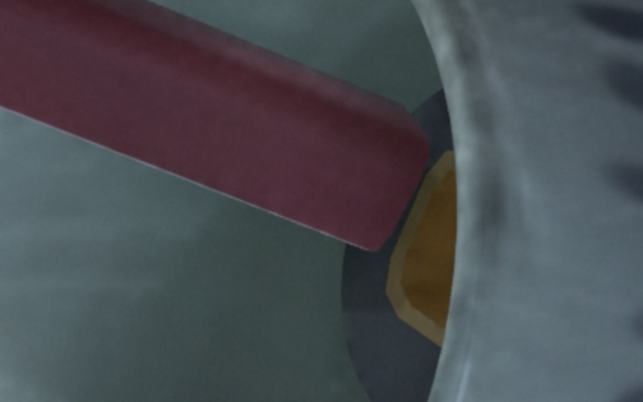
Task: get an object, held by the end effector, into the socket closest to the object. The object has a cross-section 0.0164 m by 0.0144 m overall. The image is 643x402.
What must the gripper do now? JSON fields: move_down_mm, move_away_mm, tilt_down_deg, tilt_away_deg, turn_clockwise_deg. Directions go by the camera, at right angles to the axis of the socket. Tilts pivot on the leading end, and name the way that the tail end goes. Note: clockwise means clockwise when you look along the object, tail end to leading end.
{"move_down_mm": 6.1, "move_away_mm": 4.3, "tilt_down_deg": 6, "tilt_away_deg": -15, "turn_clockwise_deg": -7}

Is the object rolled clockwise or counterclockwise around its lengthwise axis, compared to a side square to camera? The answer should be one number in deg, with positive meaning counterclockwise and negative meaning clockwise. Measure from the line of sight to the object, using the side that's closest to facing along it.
-15

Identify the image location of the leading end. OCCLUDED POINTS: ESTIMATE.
x=384, y=177

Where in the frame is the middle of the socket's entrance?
x=466, y=255

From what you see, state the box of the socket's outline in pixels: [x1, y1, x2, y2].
[402, 169, 532, 343]

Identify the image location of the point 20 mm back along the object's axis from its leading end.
x=227, y=114

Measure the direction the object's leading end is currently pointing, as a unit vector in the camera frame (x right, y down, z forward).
[0.85, 0.34, 0.40]

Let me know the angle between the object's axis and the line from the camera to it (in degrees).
65

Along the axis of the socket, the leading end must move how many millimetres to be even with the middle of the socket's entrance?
18.4 mm
